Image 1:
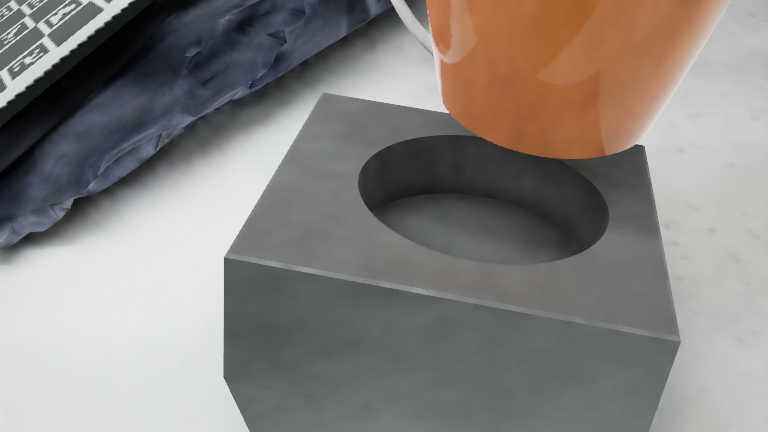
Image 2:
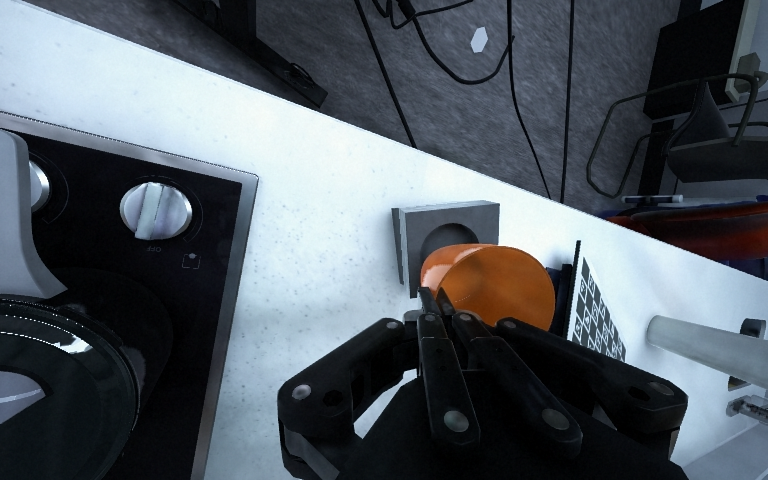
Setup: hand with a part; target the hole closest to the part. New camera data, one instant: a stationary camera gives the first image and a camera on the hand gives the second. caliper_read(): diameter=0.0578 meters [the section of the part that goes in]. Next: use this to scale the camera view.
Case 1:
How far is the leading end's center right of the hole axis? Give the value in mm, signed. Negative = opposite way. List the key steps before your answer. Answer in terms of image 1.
Leading end at (543,103), hole at (483,192)
Gap along the axis ≈ 19.7 mm
Pushed straight in, it lands at (528,177)
Its miss has a component of 41.3 px right
Scale that way ≈ 4.19 px/mm
Offset = 41.3 / 4.19 = 9.9 mm
=> 9.9
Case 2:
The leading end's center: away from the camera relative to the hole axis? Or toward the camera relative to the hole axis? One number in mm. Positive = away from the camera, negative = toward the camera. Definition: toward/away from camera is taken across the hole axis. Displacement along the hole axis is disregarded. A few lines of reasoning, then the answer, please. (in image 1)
Image 1: leading end at (543,103), hole at (483,192)
Image 2: leading end at (447,273), hole at (450,253)
Let g be the gap along the axis, d the offset away from image 1's camera, and s the offset to the right in image 1
s ≈ 9.8 mm
In image 1 it looks 22.8 mm out along the axis: 0.87 g + 0.49 d - 0.01 s = 22.8
In image 2 it looks 15.3 mm across the axis (down is positive): 0.75 d + 0.66 s = 15.3
Solving: g = 19.7 mm, d = 11.8 mm
=> 11.8
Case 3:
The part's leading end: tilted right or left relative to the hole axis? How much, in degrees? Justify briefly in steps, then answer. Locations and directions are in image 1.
Leading end at (543,103)
20 mm back along its center line: (560,24)
If it were straight, that would be at (561,21)
The difference has a component of 0.4 px left
At about 4.58 px/mm, that's 0.4 / 4.58 = 0.1 mm
Its back end leans asin(0.1 / 20) = 0° that way
=> 0°
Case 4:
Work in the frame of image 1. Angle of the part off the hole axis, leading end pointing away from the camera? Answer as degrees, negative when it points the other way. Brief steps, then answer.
Leading end at (543,103)
20 mm back along its center line: (560,24)
If it were straight, that would be at (561,21)
The difference has a component of 2.6 px toward the camera
At about 1.42 px/mm, that's 2.6 / 1.42 = 1.8 mm
Its back end leans asin(1.8 / 20) = 5° that way, so its leading end points away from the camera
=> 5
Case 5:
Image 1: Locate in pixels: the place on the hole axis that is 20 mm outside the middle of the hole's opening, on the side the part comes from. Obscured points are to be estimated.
(497,115)
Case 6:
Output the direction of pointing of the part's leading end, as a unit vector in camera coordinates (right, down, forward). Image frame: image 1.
[-0.08, 0.80, 0.60]
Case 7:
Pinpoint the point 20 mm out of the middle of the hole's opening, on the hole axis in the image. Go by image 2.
(458,260)
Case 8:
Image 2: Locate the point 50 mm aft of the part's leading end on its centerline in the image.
(472,293)
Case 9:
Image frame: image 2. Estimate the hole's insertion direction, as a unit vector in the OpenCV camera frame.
[-0.12, -0.24, 0.96]
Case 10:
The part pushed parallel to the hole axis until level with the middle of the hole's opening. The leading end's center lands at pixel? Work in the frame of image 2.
(440,266)
